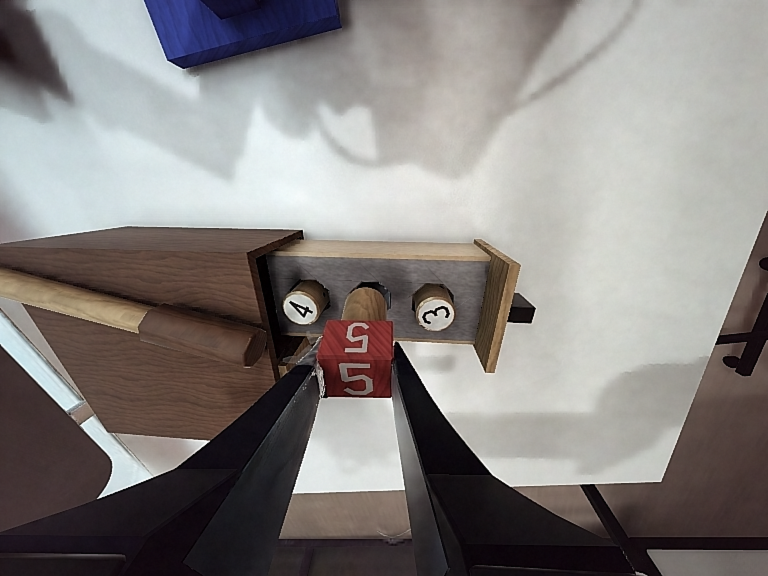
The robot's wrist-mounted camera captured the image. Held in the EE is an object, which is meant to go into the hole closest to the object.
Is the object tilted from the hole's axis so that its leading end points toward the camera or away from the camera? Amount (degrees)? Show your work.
If it were straight, the object would be seen about 28° from end-on
It's seen about 40° from end-on
Its rear end leans 40 - 28 = 12° away from the camera, so its leading end points toward the camera
So: toward, 12°

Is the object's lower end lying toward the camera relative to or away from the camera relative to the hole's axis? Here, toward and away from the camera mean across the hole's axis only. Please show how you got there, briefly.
Leading end at [366, 301], hole at [370, 300]
Gap along the axis ≈ 26.4 mm
Pushed straight in, it lands at [371, 284]
Its miss has a component of 15.2 px toward the camera
Scale that way ≈ 1.28 px/mm
Offset = 15.2 / 1.28 = 11.9 mm
So: toward

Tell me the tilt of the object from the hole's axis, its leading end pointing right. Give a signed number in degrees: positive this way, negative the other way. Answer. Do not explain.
-7

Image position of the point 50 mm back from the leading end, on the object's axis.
[357, 377]

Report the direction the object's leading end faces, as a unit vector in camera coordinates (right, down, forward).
[0.02, -0.60, 0.80]

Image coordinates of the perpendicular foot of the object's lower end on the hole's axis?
[365, 319]

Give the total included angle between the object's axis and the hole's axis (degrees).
14°
